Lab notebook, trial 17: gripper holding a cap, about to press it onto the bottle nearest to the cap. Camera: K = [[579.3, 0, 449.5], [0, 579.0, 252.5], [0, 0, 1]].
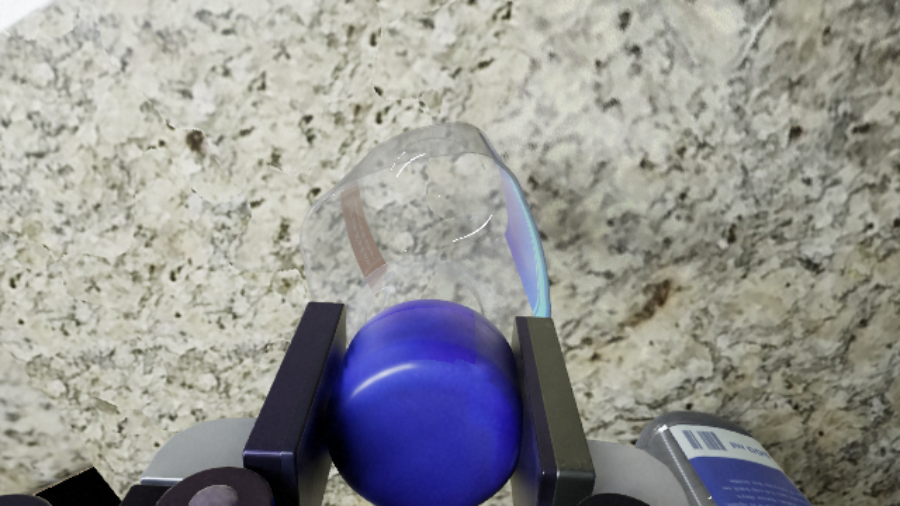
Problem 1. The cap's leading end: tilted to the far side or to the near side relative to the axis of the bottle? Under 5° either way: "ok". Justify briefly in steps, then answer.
Leading end at [430, 377]
10 mm back along its center line: [427, 411]
If it were straight, that would be at [428, 409]
The difference has a component of 2.1 px to the far side
At about 5.49 px/mm, that's 2.1 / 5.49 = 0.4 mm
Its tail end leans asin(0.4 / 10) = 2° that way, so its leading end points to the near side
=> ok
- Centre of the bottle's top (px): [423, 334]
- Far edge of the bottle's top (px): [418, 398]
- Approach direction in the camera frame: [0.00, -0.29, 0.96]
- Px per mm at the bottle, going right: 4.8
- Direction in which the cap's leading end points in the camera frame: [0.01, -0.33, 0.95]
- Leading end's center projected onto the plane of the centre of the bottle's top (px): [432, 333]
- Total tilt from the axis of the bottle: 2°
